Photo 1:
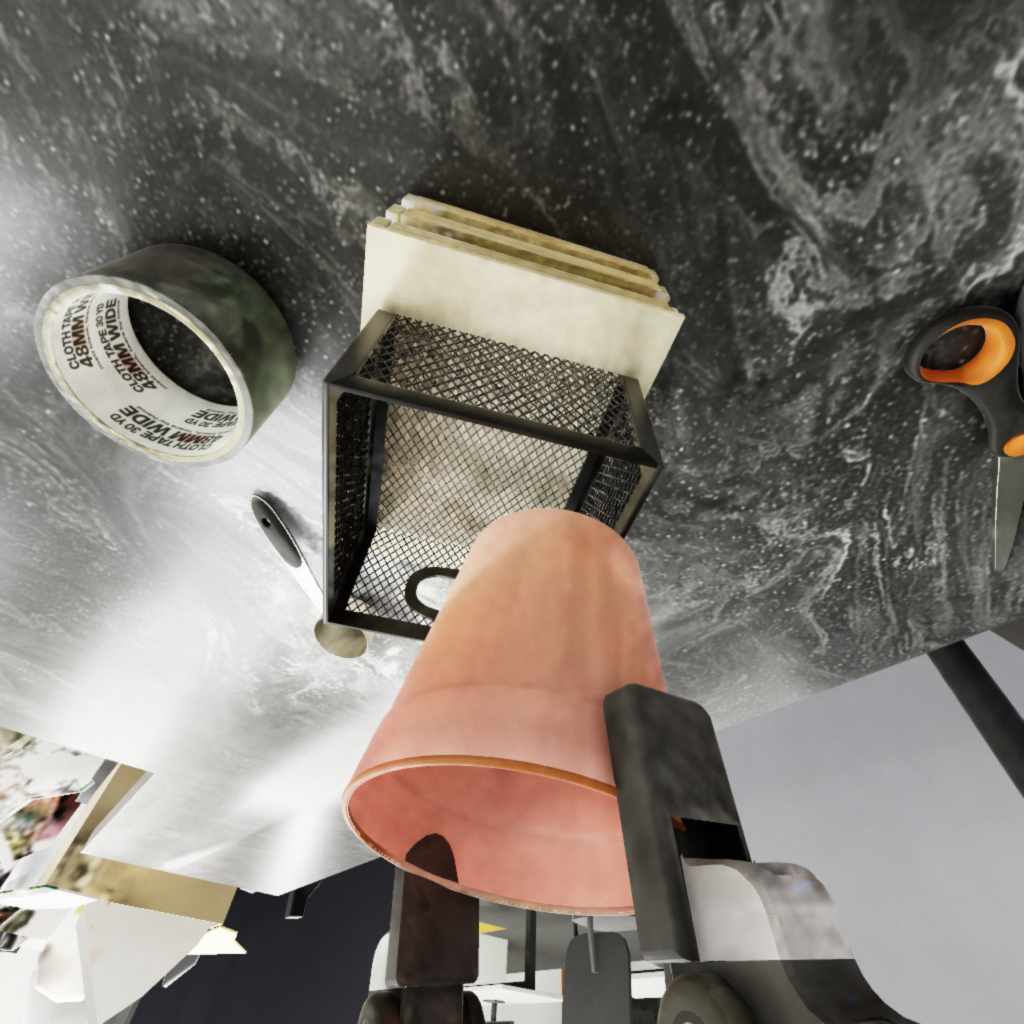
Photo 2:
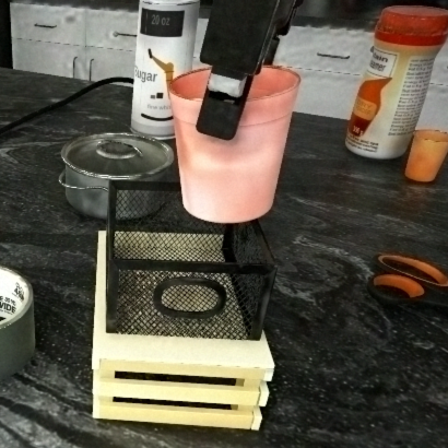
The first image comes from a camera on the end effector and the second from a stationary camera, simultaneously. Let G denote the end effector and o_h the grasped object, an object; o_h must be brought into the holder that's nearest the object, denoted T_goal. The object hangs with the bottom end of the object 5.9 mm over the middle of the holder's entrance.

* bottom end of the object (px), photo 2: x=226, y=204
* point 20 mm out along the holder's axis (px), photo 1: x=456, y=603
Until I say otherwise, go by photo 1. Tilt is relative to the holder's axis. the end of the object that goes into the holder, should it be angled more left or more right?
left
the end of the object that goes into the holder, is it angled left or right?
right
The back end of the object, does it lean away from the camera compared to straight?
No
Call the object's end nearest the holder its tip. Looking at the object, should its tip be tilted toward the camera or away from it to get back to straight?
toward
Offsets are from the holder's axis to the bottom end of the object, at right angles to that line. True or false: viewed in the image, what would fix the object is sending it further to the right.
False
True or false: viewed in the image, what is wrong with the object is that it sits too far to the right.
True
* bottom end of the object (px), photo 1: x=552, y=571
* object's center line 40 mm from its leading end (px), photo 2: x=229, y=148
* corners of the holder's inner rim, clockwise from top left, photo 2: x=111, y=180, x=239, y=183, x=274, y=264, x=112, y=258
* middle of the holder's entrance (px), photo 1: x=464, y=557
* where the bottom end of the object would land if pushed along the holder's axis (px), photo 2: x=225, y=212
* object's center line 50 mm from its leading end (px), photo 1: x=534, y=708
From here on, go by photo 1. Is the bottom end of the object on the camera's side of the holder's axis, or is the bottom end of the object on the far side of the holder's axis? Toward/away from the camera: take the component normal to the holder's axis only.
camera's side
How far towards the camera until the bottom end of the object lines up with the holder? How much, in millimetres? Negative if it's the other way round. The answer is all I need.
-3
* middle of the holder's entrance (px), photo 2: x=182, y=217
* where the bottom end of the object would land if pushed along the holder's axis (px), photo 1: x=552, y=559
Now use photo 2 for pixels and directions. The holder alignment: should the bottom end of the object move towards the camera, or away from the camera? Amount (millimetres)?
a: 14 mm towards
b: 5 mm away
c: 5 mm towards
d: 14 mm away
a
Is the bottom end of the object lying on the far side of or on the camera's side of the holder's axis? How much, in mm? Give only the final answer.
far side, 14 mm
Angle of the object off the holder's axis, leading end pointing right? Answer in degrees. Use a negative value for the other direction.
+7
